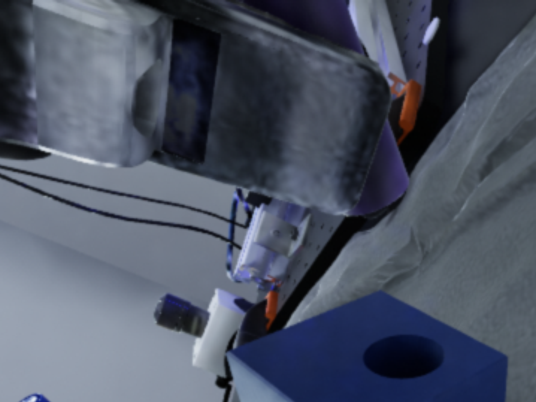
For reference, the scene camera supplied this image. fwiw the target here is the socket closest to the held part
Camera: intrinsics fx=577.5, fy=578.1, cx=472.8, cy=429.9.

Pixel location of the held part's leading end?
(372, 193)

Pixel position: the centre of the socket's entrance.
(404, 355)

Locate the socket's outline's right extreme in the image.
(444, 352)

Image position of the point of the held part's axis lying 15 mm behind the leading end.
(336, 107)

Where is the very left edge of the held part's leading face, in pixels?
(334, 206)

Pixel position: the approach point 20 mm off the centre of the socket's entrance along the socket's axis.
(397, 264)

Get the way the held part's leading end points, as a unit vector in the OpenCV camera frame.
[0.25, 0.63, 0.74]

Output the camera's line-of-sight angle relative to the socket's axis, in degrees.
57.7

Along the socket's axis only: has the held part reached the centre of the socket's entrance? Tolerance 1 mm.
no

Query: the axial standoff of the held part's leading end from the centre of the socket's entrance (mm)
31.0

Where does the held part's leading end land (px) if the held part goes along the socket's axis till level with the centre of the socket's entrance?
(385, 341)

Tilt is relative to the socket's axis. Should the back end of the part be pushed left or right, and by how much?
Right, 16.9°

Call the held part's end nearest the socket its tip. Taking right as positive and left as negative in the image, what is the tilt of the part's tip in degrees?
16.9°

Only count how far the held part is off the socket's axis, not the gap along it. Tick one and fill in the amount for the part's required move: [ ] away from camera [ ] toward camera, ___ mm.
Toward camera, 5.9 mm

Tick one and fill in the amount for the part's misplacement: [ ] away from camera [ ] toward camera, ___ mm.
Away from camera, 5.9 mm

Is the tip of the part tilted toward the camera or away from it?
away

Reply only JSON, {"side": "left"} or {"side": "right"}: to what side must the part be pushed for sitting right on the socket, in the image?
{"side": "right"}

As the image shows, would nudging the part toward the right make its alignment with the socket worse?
No
